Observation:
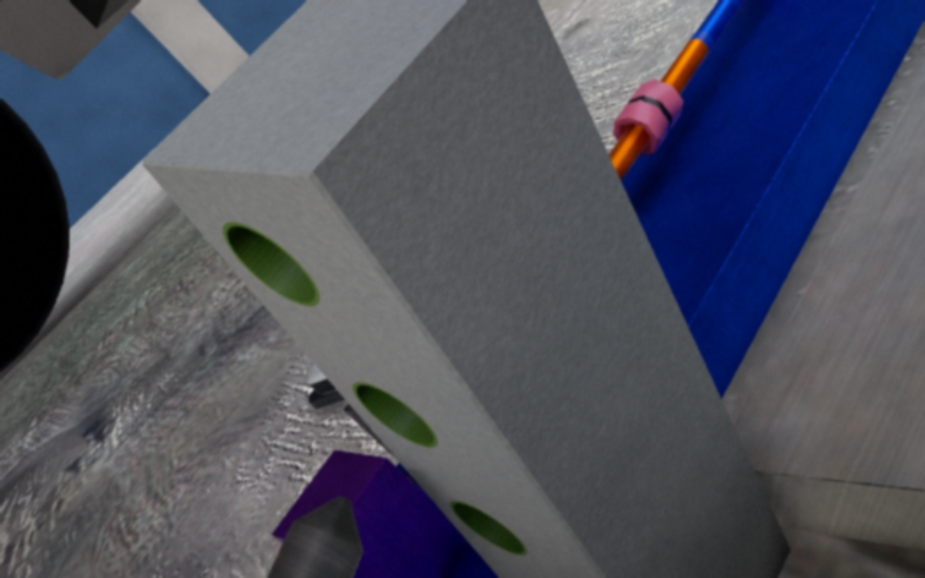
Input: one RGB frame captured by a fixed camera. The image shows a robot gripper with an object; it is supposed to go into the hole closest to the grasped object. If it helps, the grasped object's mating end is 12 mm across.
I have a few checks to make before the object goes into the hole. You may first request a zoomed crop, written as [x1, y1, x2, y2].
[250, 278, 550, 578]
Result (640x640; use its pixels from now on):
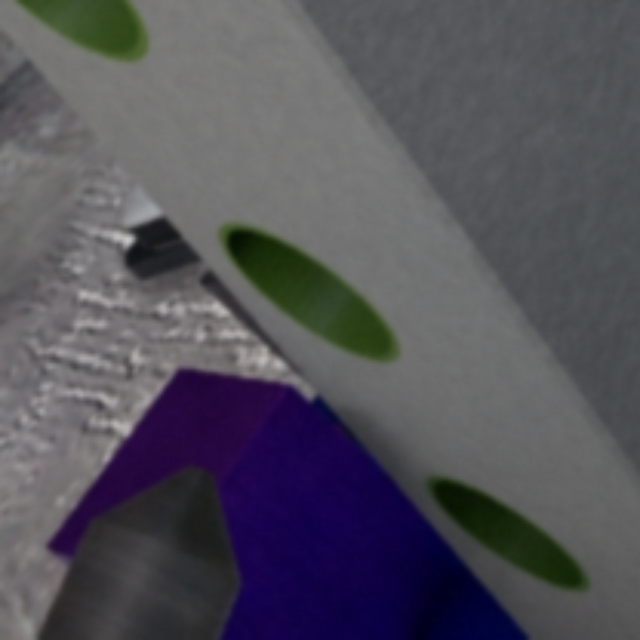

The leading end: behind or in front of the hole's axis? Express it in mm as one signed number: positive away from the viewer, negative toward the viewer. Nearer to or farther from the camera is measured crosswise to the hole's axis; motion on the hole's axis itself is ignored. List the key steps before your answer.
Leading end at [201, 470], hole at [308, 293]
Gap along the axis ≈ 13.0 mm
Pushed straight in, it lands at [301, 332]
Its miss has a component of 35.0 px away from the viewer
Scale that way ≈ 3.68 px/mm
Offset = 35.0 / 3.68 = 9.5 mm
Answer: 9.5

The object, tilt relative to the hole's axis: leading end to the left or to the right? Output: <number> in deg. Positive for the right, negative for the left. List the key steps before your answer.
Leading end at [201, 470]
10 mm back along its center line: [144, 601]
If it were straight, that would be at [118, 585]
The difference has a component of 30.4 px to the right
At about 13.88 px/mm, that's 30.4 / 13.88 = 2.2 mm
Its tail end leans asin(2.2 / 10) = 13° that way, so its leading end points to the left
Answer: -13

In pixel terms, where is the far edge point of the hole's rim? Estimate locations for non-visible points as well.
[292, 316]

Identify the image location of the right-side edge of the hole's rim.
[389, 353]

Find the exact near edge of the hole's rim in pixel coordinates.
[325, 269]

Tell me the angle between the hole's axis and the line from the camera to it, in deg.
74°

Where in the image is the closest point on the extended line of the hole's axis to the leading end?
[202, 439]
